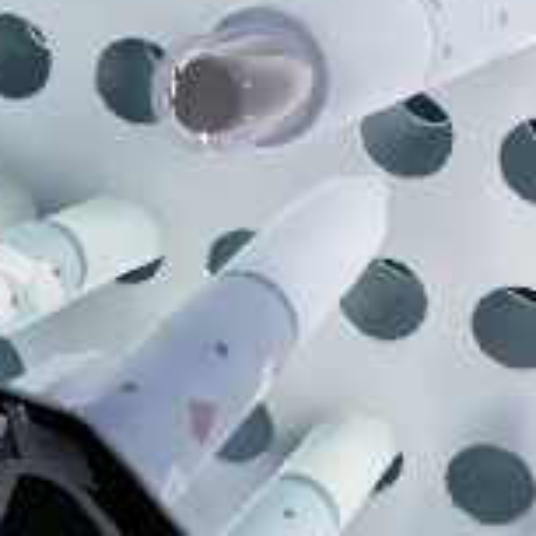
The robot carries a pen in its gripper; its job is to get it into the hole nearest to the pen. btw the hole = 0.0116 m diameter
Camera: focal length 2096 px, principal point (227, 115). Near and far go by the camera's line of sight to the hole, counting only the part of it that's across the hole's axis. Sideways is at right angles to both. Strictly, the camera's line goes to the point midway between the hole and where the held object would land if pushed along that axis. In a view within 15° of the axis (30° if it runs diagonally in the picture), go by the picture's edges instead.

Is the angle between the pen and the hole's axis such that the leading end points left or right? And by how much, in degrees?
5° right
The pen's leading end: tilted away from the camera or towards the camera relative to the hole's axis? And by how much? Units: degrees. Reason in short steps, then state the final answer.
If it were straight, the pen would be seen about 24° from end-on
It's seen about 20° from end-on
Its back end leans 24 - 20 = 4° towards the camera, so its leading end points away from the camera
=> 4° away
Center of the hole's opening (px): (406, 135)
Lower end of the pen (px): (375, 186)
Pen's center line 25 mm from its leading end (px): (317, 247)
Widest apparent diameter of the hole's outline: 97 px
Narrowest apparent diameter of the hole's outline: 89 px
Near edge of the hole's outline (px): (427, 95)
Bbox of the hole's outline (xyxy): [359, 90, 453, 181]
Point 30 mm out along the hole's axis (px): (354, 230)
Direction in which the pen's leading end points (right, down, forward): [0.31, -0.22, 0.93]
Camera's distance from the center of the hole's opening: 25.4 cm
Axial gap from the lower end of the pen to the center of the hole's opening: 17.9 mm
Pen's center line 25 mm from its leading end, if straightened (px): (327, 275)
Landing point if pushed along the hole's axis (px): (405, 132)
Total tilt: 7°
